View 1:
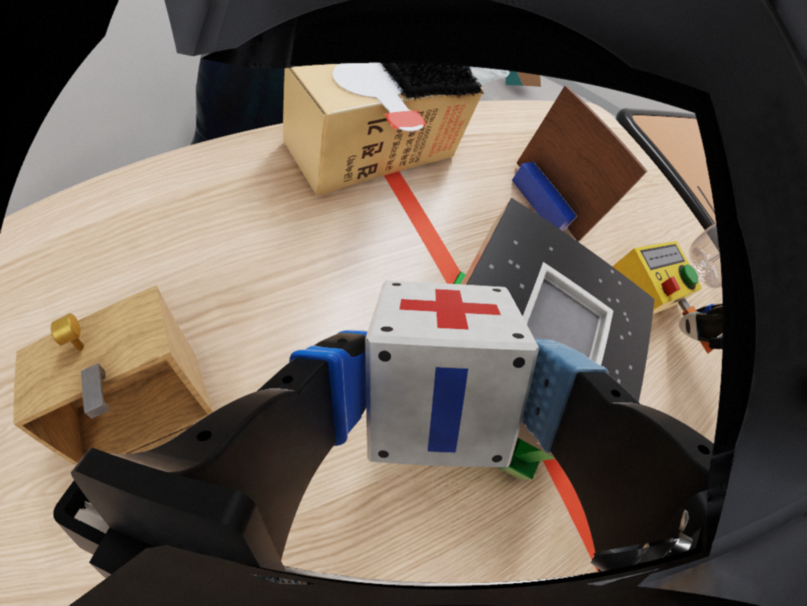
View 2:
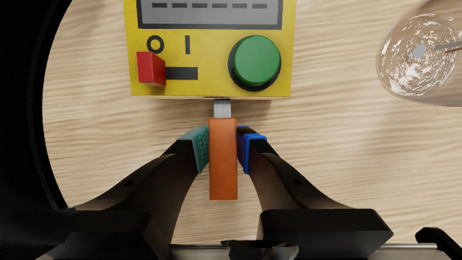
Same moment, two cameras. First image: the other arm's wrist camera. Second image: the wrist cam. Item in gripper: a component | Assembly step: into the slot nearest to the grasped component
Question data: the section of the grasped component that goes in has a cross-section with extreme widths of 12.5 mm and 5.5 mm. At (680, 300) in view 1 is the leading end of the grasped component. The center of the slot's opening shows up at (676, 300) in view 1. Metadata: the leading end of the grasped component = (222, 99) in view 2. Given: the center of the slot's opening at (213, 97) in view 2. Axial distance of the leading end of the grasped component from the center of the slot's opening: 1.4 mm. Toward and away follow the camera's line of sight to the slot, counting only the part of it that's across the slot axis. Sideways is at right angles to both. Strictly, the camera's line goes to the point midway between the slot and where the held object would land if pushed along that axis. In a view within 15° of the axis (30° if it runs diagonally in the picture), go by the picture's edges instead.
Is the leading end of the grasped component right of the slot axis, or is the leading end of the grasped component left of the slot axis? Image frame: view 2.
Right
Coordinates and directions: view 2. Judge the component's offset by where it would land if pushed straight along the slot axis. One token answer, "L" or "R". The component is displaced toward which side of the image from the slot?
R
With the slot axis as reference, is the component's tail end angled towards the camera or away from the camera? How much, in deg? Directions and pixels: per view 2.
9.9° towards
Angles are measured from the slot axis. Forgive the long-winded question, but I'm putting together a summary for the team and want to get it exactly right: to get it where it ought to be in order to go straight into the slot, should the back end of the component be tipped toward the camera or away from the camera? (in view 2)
Away
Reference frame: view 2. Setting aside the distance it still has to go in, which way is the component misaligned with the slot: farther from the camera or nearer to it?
Nearer
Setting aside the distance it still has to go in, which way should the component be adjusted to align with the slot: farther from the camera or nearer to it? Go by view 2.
Farther
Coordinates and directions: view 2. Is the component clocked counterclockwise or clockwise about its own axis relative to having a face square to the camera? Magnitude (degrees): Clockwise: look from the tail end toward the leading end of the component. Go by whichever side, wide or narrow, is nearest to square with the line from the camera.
Unclear from this view: somewhere between 8.0° clockwise and 20.0° counterclockwise. A closer look or another angle would help.
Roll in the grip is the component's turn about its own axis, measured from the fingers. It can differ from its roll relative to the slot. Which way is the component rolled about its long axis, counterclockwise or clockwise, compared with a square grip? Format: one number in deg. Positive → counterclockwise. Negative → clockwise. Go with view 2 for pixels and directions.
-0.1
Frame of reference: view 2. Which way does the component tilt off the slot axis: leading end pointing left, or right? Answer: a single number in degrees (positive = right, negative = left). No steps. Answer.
-0.4
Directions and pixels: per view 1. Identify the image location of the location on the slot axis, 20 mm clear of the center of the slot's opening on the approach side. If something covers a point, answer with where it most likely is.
(683, 316)
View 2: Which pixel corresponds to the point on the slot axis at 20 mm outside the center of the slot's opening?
(213, 124)
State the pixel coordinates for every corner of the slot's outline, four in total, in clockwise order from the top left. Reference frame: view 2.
(202, 96), (222, 97), (223, 97), (204, 97)
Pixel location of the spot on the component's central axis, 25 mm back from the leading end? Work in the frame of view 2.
(222, 133)
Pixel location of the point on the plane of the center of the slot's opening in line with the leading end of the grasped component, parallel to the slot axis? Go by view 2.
(222, 97)
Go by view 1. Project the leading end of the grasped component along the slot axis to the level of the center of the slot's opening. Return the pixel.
(680, 298)
